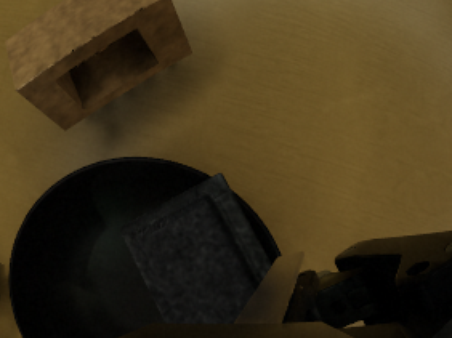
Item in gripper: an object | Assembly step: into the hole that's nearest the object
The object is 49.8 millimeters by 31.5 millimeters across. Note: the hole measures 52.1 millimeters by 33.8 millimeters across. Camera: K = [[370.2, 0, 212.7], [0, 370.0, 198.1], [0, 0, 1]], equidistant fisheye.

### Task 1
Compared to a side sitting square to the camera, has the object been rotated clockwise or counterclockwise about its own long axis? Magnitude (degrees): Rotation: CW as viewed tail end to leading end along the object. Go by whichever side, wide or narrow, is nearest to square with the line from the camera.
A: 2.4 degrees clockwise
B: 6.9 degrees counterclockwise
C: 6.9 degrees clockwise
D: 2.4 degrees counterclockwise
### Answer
B
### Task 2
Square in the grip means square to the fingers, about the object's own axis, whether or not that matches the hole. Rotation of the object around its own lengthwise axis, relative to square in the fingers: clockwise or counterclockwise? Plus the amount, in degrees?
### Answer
clockwise, 1.5 degrees
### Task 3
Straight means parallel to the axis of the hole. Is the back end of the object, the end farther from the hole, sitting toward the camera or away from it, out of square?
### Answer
Away from it
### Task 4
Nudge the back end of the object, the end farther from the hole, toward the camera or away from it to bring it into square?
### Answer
Toward the camera
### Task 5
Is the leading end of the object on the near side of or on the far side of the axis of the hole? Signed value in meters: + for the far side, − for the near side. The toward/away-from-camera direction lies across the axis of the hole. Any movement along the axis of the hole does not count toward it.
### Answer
0.0060
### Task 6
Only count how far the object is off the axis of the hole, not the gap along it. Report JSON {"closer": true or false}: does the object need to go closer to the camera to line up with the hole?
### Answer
{"closer": true}
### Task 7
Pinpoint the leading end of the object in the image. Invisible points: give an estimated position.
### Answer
(175, 205)
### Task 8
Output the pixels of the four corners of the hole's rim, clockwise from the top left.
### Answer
(54, 80), (138, 27), (159, 63), (83, 109)
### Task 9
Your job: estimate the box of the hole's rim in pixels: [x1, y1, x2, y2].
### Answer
[54, 27, 159, 109]
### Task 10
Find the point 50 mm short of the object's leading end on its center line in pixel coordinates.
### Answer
(227, 303)
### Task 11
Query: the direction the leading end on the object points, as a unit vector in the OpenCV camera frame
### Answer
[-0.46, -0.86, 0.21]
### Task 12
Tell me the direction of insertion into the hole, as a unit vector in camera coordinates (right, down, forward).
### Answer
[-0.47, -0.82, 0.32]
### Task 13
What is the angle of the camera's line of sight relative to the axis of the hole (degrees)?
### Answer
46.2 degrees
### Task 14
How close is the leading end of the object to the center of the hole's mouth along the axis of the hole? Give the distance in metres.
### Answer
0.0861 m
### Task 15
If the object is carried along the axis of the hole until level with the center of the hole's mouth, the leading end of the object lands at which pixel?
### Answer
(111, 77)
